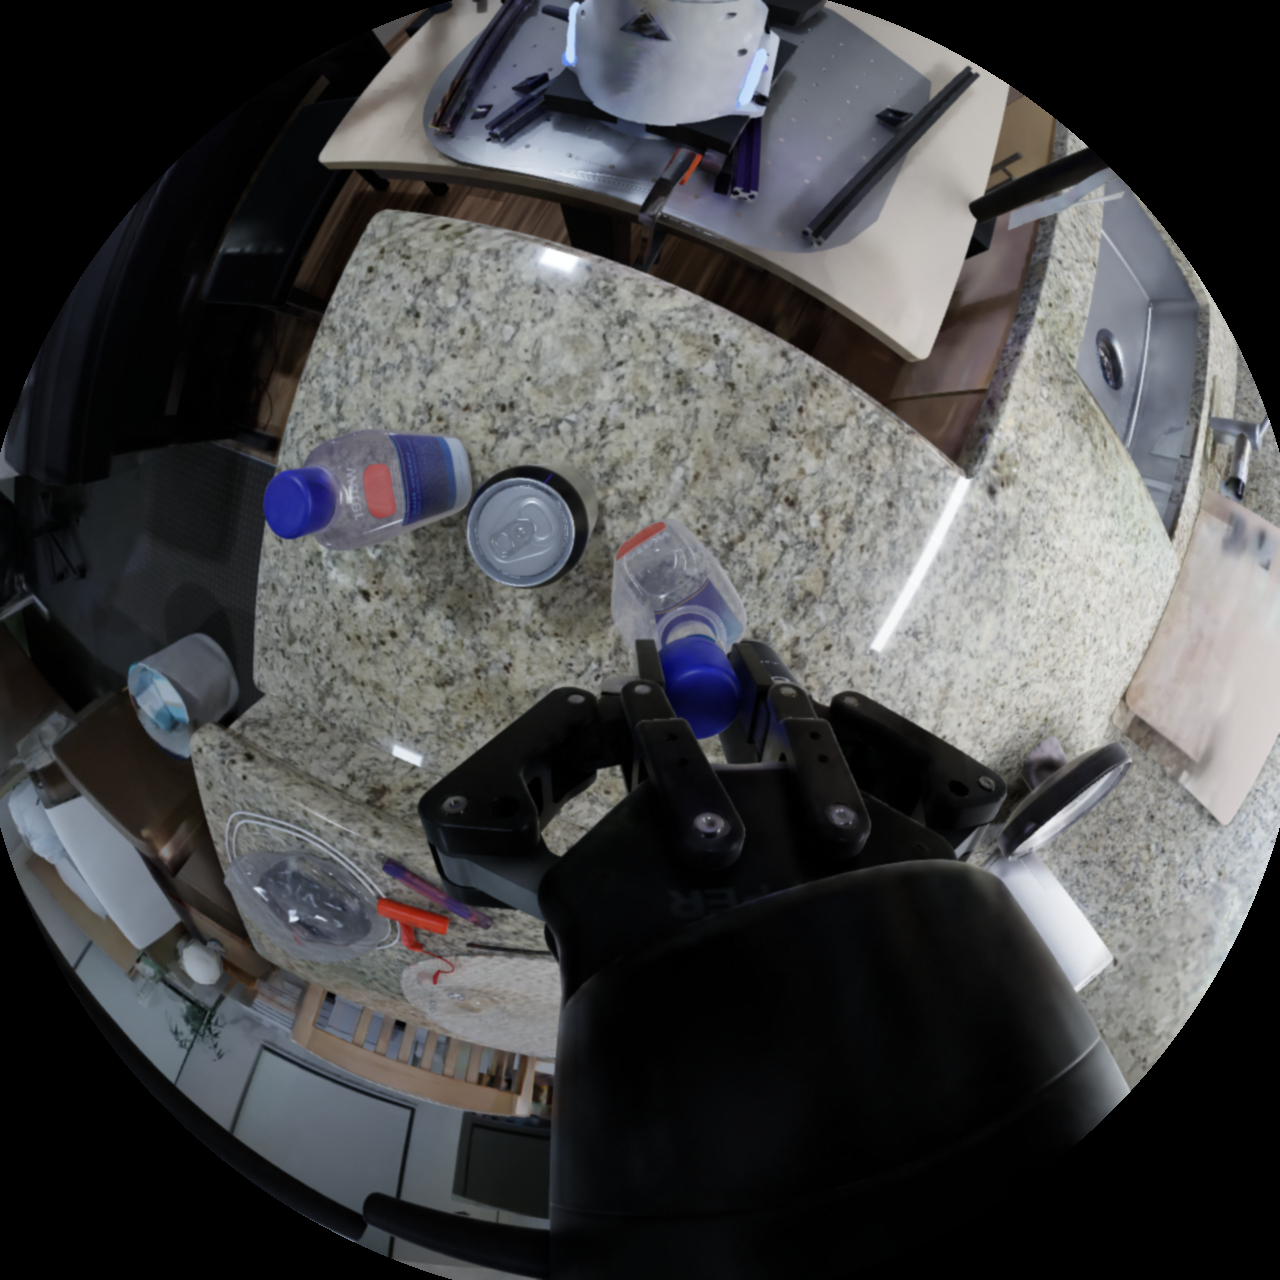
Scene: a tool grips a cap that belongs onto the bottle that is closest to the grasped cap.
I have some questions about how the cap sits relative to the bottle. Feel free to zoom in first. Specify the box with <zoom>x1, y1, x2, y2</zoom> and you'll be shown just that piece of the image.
<zoom>620, 590, 780, 750</zoom>
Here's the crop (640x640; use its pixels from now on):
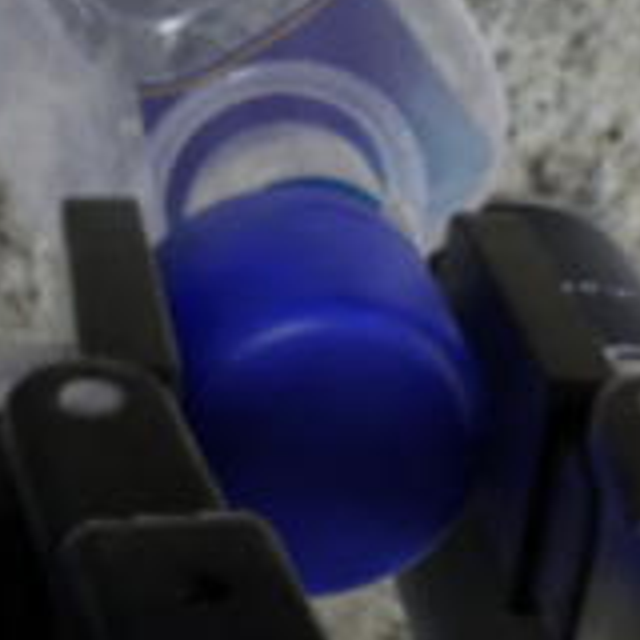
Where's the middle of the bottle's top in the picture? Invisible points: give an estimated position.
(304, 276)
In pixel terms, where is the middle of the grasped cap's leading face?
(278, 334)
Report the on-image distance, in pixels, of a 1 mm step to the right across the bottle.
9.9
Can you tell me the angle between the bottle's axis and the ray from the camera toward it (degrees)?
26
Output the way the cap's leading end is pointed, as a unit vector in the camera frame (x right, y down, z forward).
[-0.06, -0.41, 0.91]
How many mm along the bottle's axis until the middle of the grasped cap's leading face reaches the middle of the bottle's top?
13 mm
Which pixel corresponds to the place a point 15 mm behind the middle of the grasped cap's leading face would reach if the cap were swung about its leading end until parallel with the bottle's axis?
(302, 411)
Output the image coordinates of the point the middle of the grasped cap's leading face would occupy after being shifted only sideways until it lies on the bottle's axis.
(326, 336)
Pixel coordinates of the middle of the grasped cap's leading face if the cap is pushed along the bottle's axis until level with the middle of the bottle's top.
(260, 274)
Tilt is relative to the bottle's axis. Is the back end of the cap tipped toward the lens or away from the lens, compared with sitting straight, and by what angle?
Away from the lens, 2°
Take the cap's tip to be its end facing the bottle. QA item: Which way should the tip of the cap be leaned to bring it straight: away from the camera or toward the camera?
The tip should be leaned 2° away from the camera.
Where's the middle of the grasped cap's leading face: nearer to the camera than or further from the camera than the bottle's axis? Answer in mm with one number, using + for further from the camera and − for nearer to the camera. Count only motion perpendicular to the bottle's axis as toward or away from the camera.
-2
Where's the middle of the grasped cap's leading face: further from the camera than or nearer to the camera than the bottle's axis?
nearer
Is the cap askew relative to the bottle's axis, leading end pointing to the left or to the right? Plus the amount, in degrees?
1 deg left
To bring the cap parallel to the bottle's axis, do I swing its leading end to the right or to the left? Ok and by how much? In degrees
1 deg right
